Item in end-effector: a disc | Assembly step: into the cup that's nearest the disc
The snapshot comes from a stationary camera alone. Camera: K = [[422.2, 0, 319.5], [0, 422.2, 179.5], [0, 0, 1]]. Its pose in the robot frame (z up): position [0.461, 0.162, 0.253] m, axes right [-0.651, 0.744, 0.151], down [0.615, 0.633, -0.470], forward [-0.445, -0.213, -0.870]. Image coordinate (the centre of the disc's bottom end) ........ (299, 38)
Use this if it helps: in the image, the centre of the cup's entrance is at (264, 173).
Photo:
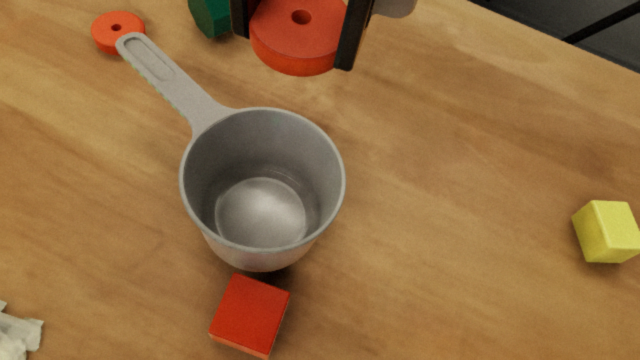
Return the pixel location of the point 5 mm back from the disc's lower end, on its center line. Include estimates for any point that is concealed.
(300, 28)
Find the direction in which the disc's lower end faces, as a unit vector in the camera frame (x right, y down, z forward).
[-0.11, 0.42, 0.90]
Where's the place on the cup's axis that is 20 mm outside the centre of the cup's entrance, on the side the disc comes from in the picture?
(266, 152)
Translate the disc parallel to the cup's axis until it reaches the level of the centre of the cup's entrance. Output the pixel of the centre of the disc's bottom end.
(283, 150)
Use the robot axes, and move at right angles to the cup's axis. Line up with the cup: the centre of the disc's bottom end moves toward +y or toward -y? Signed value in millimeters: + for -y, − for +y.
-3.1
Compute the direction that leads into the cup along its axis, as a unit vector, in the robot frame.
[0.00, 0.00, -1.00]
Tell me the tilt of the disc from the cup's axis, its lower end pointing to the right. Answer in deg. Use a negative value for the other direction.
2.3
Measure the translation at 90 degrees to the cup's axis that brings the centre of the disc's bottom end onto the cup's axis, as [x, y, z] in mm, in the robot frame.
[17.4, 3.1, 0.0]
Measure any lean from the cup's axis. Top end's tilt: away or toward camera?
toward
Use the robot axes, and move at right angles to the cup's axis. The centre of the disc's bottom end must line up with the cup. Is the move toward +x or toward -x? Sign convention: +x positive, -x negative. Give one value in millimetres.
17.4
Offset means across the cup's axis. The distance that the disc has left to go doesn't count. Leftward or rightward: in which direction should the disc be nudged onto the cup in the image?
Leftward
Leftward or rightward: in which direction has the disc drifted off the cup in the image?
Rightward
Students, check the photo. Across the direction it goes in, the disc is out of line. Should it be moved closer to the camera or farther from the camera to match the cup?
Closer
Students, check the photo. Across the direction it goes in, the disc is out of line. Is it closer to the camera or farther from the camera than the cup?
Farther
